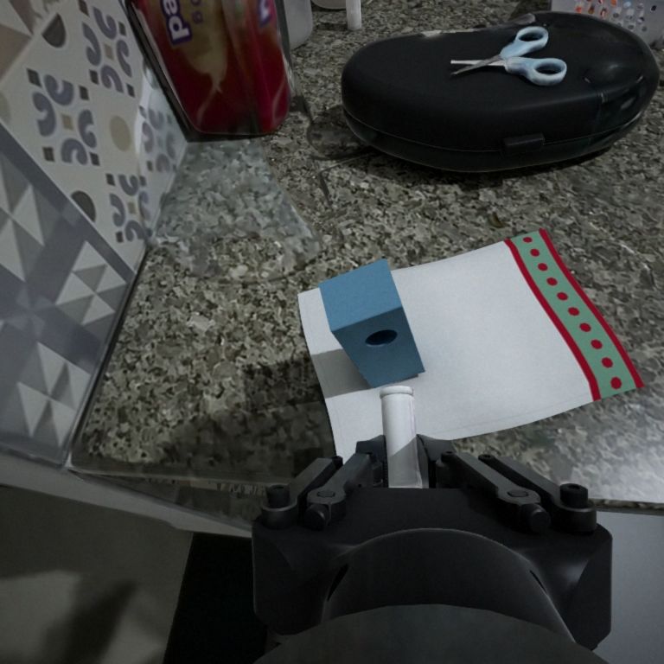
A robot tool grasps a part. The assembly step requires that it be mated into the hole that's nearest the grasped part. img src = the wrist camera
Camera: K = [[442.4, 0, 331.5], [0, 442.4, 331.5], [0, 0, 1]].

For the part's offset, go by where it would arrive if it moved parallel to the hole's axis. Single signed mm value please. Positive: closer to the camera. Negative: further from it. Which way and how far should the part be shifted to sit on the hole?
-6.5
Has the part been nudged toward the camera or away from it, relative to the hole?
Toward it
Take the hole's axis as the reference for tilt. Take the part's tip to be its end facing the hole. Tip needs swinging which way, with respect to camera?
Away from the camera.
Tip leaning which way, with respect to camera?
Toward the camera.
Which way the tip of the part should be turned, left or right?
It should be turned to the left.
